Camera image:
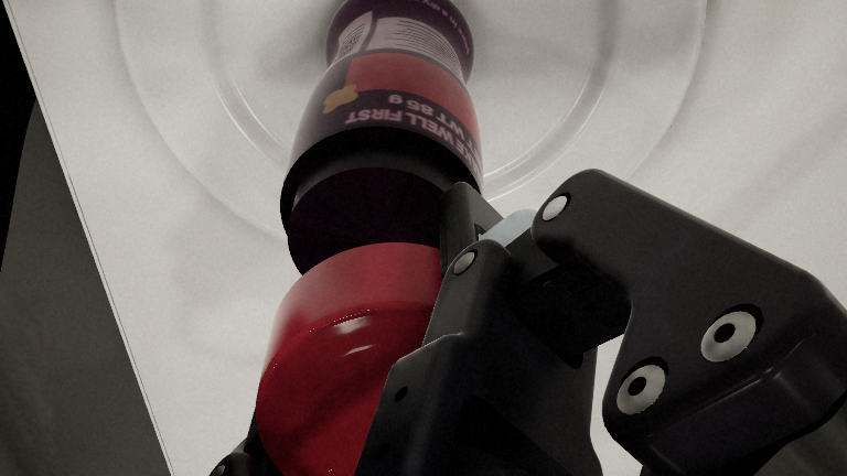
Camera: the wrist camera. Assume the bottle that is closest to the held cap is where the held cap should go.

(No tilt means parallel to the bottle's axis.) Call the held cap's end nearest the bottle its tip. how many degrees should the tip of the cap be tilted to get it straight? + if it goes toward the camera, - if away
+8.6°

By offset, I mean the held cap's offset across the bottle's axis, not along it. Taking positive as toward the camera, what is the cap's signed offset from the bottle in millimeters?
-2.0 mm

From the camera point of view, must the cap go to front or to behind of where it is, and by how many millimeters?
To front, 2.0 mm

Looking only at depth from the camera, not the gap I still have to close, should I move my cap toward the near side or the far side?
Toward the near side.

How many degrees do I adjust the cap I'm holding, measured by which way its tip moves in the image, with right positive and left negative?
3.0°

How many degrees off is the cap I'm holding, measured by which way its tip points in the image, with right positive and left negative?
-3.0°

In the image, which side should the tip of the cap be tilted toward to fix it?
Right

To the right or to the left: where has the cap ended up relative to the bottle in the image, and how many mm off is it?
To the right, 5.4 mm

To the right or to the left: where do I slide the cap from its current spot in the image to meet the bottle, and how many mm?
To the left, 5.4 mm

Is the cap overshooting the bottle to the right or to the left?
right
